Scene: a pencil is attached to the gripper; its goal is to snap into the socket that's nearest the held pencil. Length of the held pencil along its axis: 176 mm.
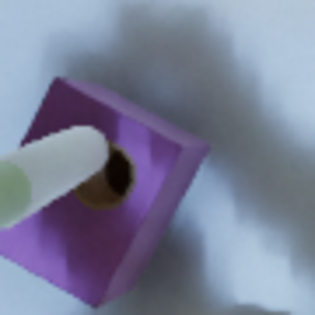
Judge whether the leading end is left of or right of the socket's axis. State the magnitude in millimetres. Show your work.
Leading end at [85, 149], socket at [102, 175]
Gap along the axis ≈ 8.3 mm
Pushed straight in, it lands at [95, 149]
Its miss has a component of 7.3 px left
Scale that way ≈ 6.54 px/mm
Offset = 7.3 / 6.54 = 1.1 mm
Final answer: Left, 1.1 mm
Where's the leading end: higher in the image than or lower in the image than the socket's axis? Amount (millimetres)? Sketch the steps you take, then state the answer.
Leading end at [85, 149], socket at [102, 175]
Gap along the axis ≈ 8.3 mm
Pushed straight in, it lands at [95, 149]
Its miss has a component of 25.6 px up in the image
Scale that way ≈ 6.65 px/mm
Offset = 25.6 / 6.65 = 3.8 mm
Final answer: Higher, 3.8 mm
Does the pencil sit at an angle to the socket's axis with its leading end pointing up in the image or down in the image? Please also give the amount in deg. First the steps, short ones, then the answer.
Leading end at [85, 149]
50 mm back along its center line: [20, 183]
If it were straight, that would be at [7, 152]
The difference has a component of 30.5 px down in the image
At about 8.51 px/mm, that's 30.5 / 8.51 = 3.6 mm
Its rear end leans asin(3.6 / 50) = 4° that way, so its leading end points up in the image
Final answer: Up, 4°
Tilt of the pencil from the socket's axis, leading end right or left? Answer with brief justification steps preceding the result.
Leading end at [85, 149]
50 mm back along its center line: [20, 183]
If it were straight, that would be at [7, 152]
The difference has a component of 12.5 px right
At about 8.29 px/mm, that's 12.5 / 8.29 = 1.5 mm
Its rear end leans asin(1.5 / 50) = 2° that way, so its leading end points left
Final answer: Left
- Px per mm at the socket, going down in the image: 6.6
